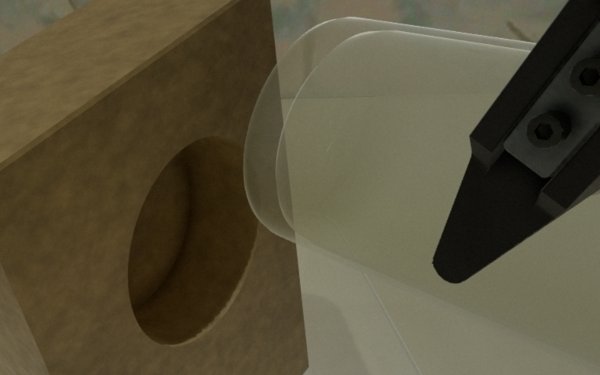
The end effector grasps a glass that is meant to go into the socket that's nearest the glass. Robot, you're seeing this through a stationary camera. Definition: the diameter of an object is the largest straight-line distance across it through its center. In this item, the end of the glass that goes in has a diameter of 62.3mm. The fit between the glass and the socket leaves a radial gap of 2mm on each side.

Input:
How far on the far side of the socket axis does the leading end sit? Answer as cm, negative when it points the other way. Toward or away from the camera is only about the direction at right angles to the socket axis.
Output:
0.95
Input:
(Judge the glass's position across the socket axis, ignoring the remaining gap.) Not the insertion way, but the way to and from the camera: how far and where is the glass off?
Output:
9.5 mm too far from the camera
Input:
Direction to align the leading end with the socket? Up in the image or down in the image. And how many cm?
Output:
down, 3.97 cm
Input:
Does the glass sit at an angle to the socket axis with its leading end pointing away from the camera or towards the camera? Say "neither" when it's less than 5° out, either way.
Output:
away
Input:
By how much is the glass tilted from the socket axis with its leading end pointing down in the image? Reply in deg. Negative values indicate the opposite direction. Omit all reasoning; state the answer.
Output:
-7
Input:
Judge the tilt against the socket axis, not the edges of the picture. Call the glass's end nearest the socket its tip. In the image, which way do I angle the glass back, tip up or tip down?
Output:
Tip down
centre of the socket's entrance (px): (200, 245)
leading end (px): (312, 130)
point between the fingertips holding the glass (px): (511, 235)
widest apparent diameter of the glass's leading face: 218 px
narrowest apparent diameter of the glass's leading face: 121 px
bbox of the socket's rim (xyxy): [127, 136, 260, 346]
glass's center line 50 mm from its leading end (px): (478, 179)
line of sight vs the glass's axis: 55°
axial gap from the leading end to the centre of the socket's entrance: 2.21 cm
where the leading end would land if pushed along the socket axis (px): (248, 121)
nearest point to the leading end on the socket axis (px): (261, 262)
